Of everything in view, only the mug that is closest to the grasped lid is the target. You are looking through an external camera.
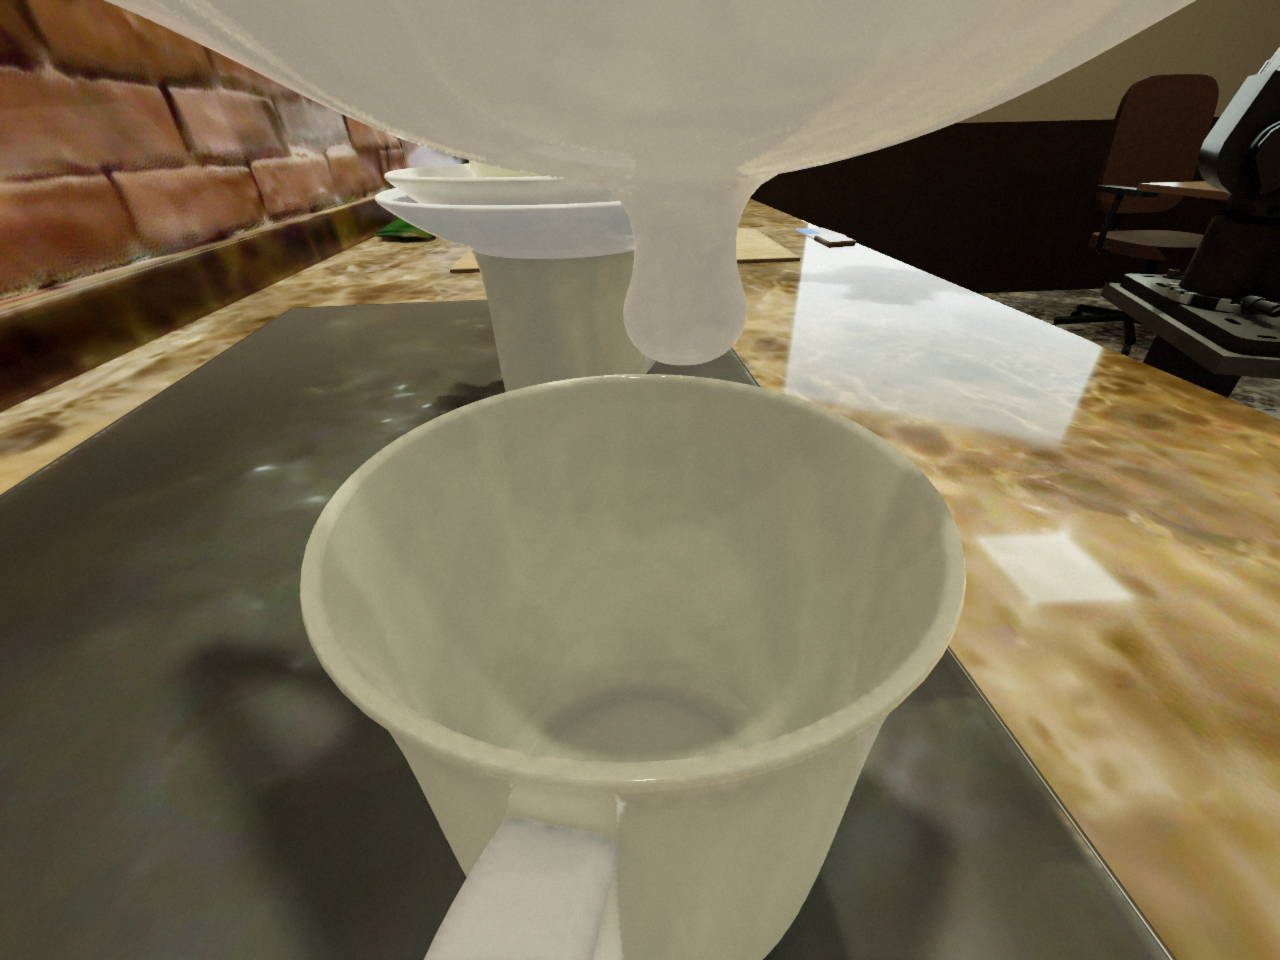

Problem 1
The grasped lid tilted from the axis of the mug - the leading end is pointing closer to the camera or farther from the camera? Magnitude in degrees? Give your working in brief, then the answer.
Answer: Leading end at (684, 358)
30 mm back along its center line: (685, 57)
If it were straight, that would be at (692, 57)
The difference has a component of 0.4 px closer to the camera
At about 1.31 px/mm, that's 0.4 / 1.31 = 0.3 mm
Its back end leans asin(0.3 / 30) = 1° that way, so its leading end points farther from the camera
Answer: farther, 1°
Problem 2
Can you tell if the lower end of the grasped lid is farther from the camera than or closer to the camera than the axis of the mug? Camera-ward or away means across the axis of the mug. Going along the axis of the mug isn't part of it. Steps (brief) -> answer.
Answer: Leading end at (684, 358), mug at (632, 484)
Gap along the axis ≈ 19.8 mm
Pushed straight in, it lands at (681, 488)
Its miss has a component of 4.3 px closer to the camera
Scale that way ≈ 3.76 px/mm
Offset = 4.3 / 3.76 = 1.1 mm
Answer: closer
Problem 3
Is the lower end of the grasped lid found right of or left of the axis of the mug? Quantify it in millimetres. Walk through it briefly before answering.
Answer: Leading end at (684, 358), mug at (632, 484)
Gap along the axis ≈ 19.8 mm
Pushed straight in, it lands at (681, 488)
Its miss has a component of 48.9 px right
Scale that way ≈ 6.83 px/mm
Offset = 48.9 / 6.83 = 7.2 mm
Answer: right, 7.2 mm
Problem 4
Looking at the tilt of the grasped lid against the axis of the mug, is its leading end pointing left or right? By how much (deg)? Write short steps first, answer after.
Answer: Leading end at (684, 358)
30 mm back along its center line: (685, 57)
If it were straight, that would be at (692, 57)
The difference has a component of 6.3 px left
At about 10.48 px/mm, that's 6.3 / 10.48 = 0.6 mm
Its back end leans asin(0.6 / 30) = 1° that way, so its leading end points right
Answer: right, 1°
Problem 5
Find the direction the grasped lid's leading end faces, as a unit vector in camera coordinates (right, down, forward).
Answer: [0.04, 0.84, 0.55]
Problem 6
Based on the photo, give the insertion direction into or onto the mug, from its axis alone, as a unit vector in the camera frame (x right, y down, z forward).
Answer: [0.02, 0.84, 0.54]
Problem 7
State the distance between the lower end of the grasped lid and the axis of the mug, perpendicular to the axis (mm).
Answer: 7.3 mm
